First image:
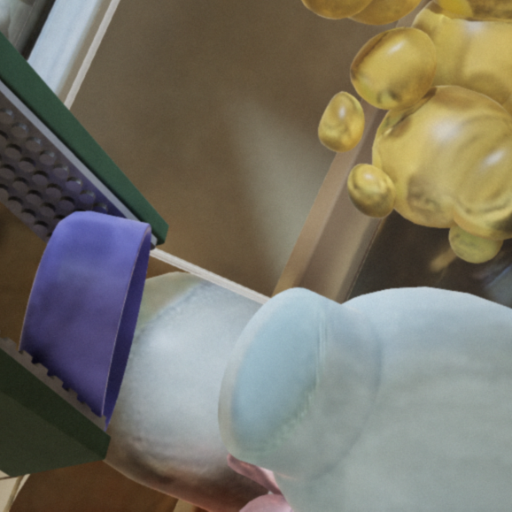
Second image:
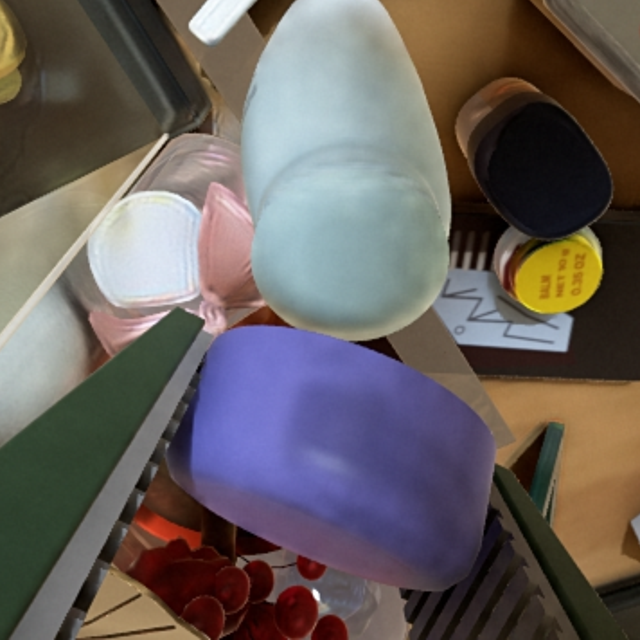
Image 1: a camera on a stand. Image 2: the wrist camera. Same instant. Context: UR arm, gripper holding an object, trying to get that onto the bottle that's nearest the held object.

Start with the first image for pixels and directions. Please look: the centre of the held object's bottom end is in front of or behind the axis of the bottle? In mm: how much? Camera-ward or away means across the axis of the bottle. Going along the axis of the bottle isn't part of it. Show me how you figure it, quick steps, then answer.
The first image: leading end at (127, 329), bottle at (271, 372)
The second image: leading end at (346, 407), bottle at (350, 263)
Let g be the gap along the axis, d the offset away from the first image's camera, and s the offset downward in the first image
s ≈ 2.5 mm
In the first image it looks 29.2 mm out along the axis: 0.86 g + 0.52 d = 29.2
In the second image it looks -1.0 mm across the axis (right is positive): -0.88 d + 0.48 s = -1.0
Solving: g = 32.4 mm, d = 2.5 mm
Final answer: 2.5 mm behind
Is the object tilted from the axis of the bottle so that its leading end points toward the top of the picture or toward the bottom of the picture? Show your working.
Leading end at (127, 329)
10 mm back along its center line: (76, 318)
If it were straight, that would be at (82, 311)
The difference has a component of 8.8 px toward the bottom of the picture
At about 5.24 px/mm, that's 8.8 / 5.24 = 1.7 mm
Its tail end leans asin(1.7 / 10) = 10° that way, so its leading end points toward the top of the picture
Final answer: Up
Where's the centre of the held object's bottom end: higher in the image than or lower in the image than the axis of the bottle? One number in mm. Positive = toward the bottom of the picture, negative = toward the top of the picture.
2.5
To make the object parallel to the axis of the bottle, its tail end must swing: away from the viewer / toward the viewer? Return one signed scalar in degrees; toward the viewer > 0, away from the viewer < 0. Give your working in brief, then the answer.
If it were straight, the object would be seen about 66° from end-on
It's seen about 95° from end-on
Its tail end leans 95 - 66 = 29° away from the viewer, so its leading end points toward the viewer
Final answer: 29
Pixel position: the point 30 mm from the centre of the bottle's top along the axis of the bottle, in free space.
(148, 324)
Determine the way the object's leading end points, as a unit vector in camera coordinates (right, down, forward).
[0.97, 0.21, 0.08]
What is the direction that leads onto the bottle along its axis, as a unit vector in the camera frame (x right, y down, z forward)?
[0.76, 0.38, 0.53]
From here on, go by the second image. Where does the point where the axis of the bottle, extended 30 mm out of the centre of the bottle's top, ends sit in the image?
(352, 375)
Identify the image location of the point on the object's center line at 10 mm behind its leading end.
(321, 478)
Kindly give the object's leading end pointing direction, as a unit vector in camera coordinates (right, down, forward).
[0.33, -0.73, 0.60]
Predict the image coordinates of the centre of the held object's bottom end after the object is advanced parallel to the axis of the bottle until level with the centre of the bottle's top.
(345, 278)
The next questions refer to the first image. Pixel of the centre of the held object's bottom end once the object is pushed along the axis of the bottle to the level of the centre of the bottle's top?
(260, 381)
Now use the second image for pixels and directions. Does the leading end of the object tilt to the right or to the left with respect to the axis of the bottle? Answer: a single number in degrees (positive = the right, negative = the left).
20
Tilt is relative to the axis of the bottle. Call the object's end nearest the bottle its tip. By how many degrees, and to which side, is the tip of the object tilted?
20° to the right
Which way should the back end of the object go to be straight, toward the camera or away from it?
Toward the camera, by 24°.
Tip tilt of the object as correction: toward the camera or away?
As correction, the tip should be tilted 24° away from the camera.
